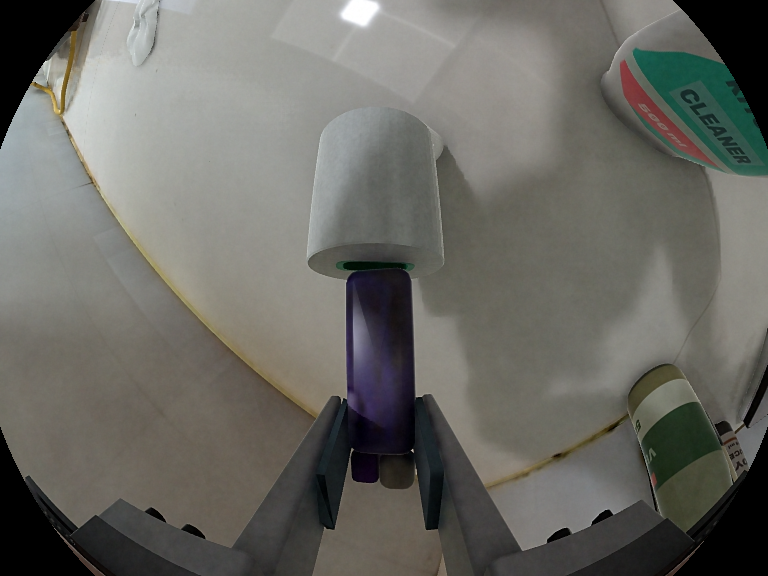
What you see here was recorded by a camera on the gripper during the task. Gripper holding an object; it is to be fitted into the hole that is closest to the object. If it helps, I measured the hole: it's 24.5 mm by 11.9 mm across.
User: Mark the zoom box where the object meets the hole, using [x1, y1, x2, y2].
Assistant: [260, 180, 570, 490]
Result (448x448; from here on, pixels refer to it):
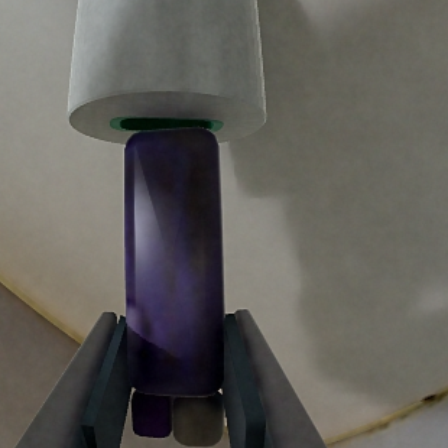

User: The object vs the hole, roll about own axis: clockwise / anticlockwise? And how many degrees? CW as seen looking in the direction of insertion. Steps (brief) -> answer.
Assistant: Across its leading end, its midline runs from (132, 133) to (211, 127)
Matched to the hole, that would run from (131, 129) to (211, 131)
So it's rolled about 18° anticlockwise
=> anticlockwise, 18 degrees

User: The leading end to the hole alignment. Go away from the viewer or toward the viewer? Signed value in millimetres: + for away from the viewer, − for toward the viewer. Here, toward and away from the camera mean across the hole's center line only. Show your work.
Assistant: Leading end at (171, 130), hole at (166, 125)
Gap along the axis ≈ 2.2 mm
Pushed straight in, it lands at (171, 121)
Its miss has a component of 3.8 px toward the viewer
Scale that way ≈ 1.08 px/mm
Offset = 3.8 / 1.08 = 3.5 mm
=> 3.5

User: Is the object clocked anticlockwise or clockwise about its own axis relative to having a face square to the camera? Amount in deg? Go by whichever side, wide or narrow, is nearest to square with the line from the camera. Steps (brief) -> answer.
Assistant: Across its leading end, its midline runs from (132, 133) to (211, 127)
Square to the camera, that would run from (131, 131) to (211, 129)
So it's rolled about 11° anticlockwise
=> anticlockwise, 11 degrees

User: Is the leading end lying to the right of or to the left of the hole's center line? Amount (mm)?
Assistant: right, 1.3 mm

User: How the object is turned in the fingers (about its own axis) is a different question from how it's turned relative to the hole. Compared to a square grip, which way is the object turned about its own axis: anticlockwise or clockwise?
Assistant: anticlockwise
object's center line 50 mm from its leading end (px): (175, 332)
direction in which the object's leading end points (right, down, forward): [-0.02, -0.98, 0.21]
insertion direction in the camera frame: [0.00, -0.98, 0.20]
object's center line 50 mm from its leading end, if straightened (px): (172, 332)
